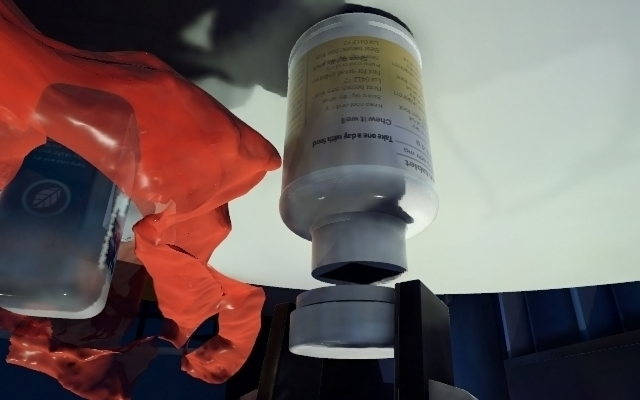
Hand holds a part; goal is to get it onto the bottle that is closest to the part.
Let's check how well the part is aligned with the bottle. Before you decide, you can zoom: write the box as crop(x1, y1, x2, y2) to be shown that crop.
crop(270, 200, 450, 380)
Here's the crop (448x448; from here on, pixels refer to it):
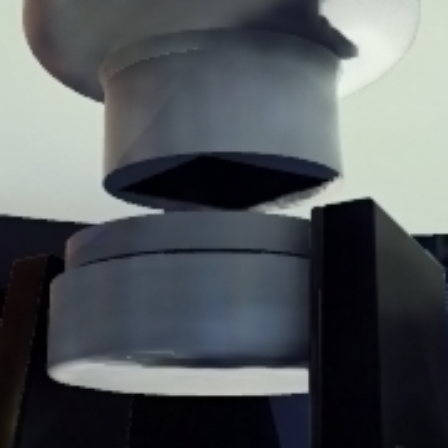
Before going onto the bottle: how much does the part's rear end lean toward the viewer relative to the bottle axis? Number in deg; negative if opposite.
2
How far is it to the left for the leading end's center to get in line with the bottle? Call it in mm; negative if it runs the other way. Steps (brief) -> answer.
Leading end at (208, 248), bottle at (222, 186)
Gap along the axis ≈ 8.5 mm
Pushed straight on, it lands at (207, 183)
Its miss has a component of 15.0 px to the left
Scale that way ≈ 7.62 px/mm
Offset = 15.0 / 7.62 = 2.0 mm
Final answer: -2.0
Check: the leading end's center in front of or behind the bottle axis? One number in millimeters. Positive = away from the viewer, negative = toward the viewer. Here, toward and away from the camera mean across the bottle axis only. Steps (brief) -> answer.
Leading end at (208, 248), bottle at (222, 186)
Gap along the axis ≈ 8.5 mm
Pushed straight on, it lands at (207, 183)
Its miss has a component of 3.5 px toward the viewer
Scale that way ≈ 1.96 px/mm
Offset = 3.5 / 1.96 = 1.8 mm
Final answer: -1.8
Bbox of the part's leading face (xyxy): [66, 210, 353, 277]
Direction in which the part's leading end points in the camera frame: [0.01, -0.89, 0.46]
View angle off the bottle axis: 75°
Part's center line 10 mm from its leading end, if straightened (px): (210, 330)
